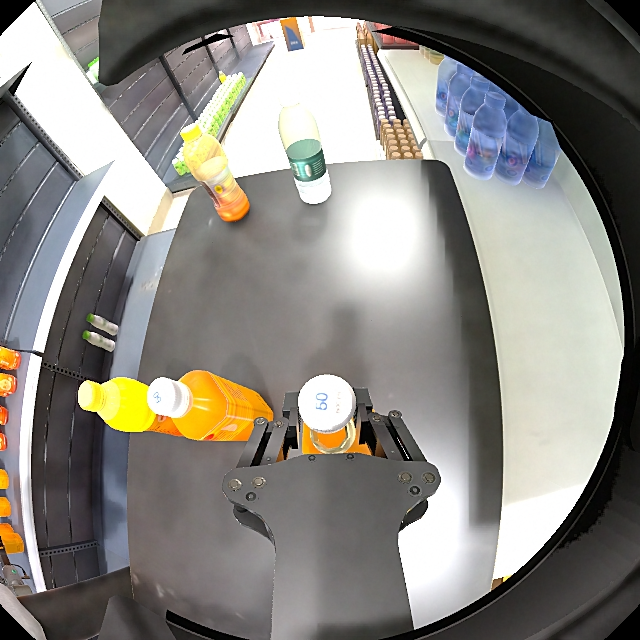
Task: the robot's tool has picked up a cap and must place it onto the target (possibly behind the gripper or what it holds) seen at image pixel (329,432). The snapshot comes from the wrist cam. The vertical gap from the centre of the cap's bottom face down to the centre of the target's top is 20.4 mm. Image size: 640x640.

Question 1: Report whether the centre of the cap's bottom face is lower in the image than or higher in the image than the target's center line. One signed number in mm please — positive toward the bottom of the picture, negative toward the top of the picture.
-15.3

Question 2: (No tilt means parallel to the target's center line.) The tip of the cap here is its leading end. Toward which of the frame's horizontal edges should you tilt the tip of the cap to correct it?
Toward the top edge

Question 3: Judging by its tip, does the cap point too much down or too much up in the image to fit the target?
down

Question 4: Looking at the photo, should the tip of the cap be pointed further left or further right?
It should be pointed further right.

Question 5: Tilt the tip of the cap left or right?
Right
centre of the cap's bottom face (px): (326, 407)
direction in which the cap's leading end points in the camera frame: [0.01, 0.44, 0.90]
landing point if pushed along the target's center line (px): (331, 410)
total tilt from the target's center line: 10°
